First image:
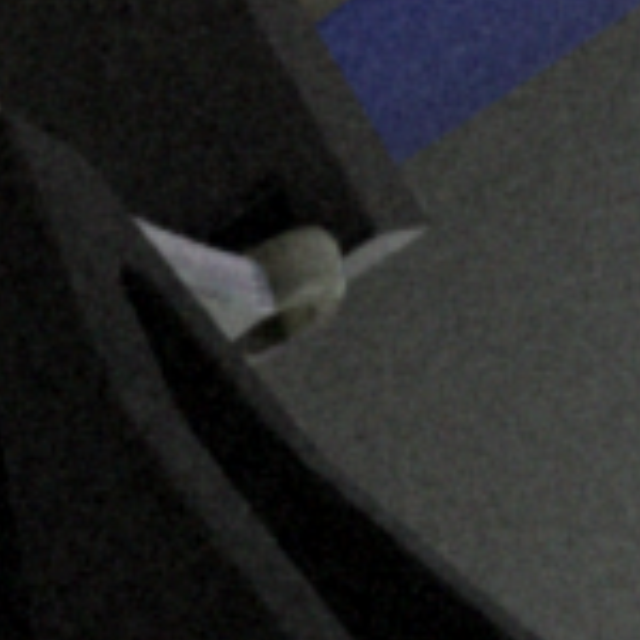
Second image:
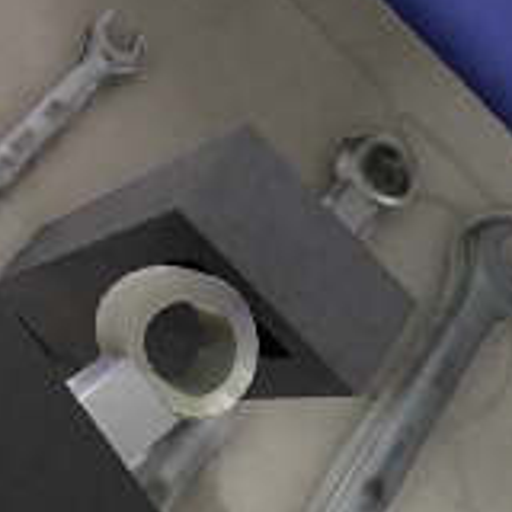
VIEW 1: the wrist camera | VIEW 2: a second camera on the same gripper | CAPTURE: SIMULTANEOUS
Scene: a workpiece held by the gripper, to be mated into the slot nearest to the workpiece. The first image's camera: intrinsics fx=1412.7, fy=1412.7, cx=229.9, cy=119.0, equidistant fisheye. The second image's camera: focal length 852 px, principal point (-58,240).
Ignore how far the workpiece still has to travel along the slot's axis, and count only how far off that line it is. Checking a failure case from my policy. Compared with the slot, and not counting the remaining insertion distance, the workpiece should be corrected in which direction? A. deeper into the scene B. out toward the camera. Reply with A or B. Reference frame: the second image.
A
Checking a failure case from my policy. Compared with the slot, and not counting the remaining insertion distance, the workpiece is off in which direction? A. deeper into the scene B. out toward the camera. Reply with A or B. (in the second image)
B
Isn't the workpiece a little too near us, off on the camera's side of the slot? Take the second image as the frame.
Yes
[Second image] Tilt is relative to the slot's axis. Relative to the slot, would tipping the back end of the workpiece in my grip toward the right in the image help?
Yes
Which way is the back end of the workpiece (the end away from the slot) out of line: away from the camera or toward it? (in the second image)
Away from the camera
